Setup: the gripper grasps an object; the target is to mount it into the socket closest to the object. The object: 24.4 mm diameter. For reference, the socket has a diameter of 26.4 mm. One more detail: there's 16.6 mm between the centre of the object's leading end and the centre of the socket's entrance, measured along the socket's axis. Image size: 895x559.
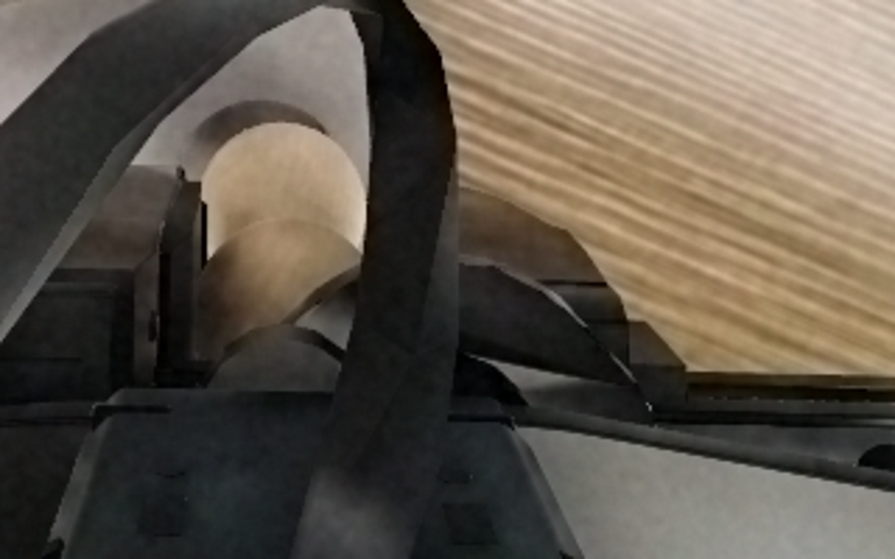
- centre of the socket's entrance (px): (260, 178)
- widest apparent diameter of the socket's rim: 166 px
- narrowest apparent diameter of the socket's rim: 154 px
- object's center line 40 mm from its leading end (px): (286, 291)
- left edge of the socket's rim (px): (177, 186)
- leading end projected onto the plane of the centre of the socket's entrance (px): (275, 155)
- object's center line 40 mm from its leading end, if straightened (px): (301, 385)
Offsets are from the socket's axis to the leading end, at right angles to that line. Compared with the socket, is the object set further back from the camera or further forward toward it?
Further forward
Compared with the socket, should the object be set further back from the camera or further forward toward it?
Further back
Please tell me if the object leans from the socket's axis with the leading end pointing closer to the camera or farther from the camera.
farther
